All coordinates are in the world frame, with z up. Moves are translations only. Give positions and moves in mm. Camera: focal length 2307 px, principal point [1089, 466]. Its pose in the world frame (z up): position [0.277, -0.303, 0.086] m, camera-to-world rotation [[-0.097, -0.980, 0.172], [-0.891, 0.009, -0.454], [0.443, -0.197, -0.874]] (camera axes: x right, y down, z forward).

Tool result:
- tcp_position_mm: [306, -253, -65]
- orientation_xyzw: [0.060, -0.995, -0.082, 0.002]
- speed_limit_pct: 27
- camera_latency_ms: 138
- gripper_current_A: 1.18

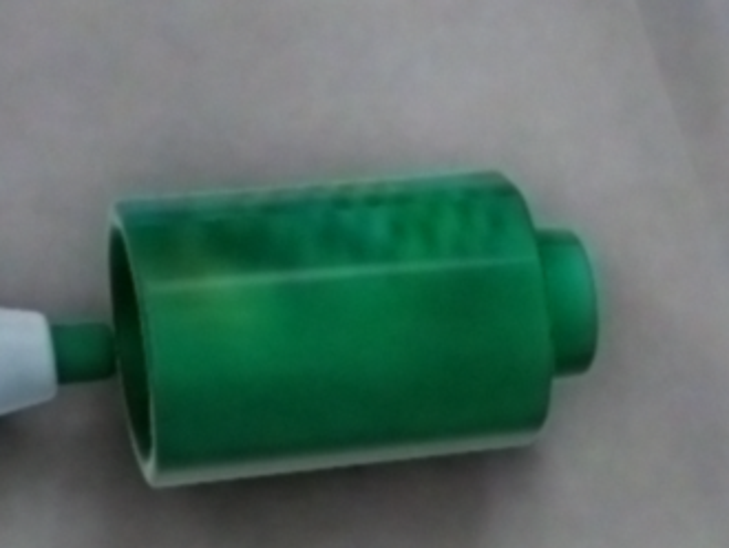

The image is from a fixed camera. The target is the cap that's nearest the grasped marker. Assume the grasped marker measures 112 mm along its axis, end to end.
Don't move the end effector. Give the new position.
[306, -253, -65]

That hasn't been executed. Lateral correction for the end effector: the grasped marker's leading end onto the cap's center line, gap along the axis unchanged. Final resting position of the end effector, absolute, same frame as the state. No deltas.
[306, -253, -63]
